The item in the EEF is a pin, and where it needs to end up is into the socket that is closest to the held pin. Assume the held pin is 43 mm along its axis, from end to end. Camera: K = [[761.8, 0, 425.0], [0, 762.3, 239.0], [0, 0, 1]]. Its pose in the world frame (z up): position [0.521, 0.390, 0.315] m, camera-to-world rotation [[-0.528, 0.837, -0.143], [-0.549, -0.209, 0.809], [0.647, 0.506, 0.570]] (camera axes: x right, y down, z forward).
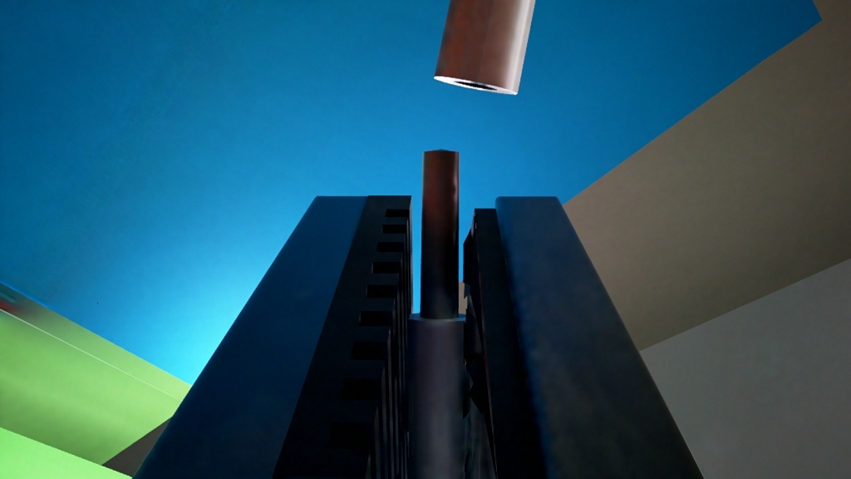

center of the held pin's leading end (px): (441, 148)
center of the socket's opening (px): (476, 84)
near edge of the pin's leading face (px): (441, 147)
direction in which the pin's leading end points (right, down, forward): [0.01, -1.00, -0.02]
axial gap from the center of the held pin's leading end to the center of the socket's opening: 5.0 mm
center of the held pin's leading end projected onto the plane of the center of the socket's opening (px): (454, 92)
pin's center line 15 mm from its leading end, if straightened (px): (401, 312)
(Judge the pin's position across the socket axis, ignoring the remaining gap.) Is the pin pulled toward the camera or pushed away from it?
pushed
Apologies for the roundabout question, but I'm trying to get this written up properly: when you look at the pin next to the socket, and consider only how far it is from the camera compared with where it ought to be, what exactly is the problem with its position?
It's too far from the camera
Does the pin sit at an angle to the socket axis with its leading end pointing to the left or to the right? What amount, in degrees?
13° left
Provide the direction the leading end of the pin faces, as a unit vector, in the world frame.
[-0.84, 0.18, -0.51]
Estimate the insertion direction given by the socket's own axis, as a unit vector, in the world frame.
[-0.92, 0.00, -0.39]
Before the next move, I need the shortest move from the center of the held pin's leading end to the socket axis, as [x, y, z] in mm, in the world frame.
[1.6, -8.3, -3.9]
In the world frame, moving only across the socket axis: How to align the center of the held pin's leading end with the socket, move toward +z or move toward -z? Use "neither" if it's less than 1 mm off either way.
-z
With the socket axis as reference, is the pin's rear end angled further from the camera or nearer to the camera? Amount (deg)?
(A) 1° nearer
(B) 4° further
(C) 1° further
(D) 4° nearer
D
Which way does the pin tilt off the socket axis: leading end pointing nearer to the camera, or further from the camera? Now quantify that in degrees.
4° further
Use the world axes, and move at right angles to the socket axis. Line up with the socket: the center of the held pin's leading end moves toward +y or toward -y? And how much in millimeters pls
8.3 mm -y
